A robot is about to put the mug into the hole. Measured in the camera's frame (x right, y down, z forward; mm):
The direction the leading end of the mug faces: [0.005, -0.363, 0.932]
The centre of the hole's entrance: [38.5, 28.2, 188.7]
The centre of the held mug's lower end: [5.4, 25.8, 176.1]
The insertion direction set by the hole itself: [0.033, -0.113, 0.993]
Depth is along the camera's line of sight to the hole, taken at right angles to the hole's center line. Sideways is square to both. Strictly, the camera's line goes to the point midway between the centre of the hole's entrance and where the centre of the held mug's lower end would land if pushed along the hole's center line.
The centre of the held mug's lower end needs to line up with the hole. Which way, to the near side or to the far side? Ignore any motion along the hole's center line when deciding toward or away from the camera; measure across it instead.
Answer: Far side
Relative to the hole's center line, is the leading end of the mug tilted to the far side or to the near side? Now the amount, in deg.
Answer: 15° to the near side
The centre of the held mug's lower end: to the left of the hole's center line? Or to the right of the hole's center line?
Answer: Left
